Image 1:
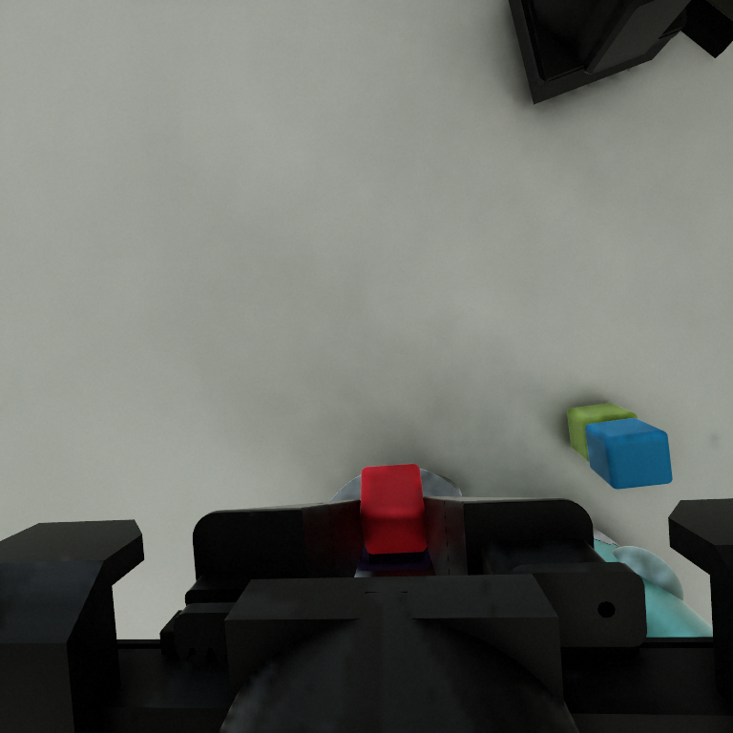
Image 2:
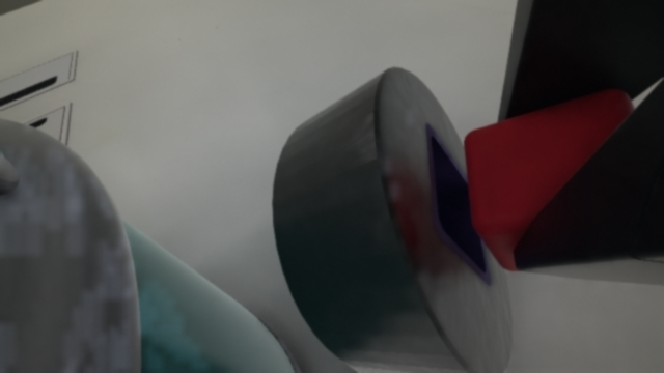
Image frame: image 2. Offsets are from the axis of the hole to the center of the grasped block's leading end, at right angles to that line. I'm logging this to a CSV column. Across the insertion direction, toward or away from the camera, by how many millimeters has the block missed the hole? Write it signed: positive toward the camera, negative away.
1.4

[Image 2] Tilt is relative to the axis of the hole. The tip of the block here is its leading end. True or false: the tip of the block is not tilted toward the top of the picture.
False

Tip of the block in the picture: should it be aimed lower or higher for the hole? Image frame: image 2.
lower

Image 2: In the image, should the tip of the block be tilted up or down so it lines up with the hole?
down

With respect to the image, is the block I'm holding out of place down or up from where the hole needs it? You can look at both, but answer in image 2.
down

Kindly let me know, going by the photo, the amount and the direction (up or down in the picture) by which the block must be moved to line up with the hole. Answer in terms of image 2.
Up, 1.3 mm

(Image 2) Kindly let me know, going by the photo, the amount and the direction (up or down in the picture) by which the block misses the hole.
Down, 1.3 mm
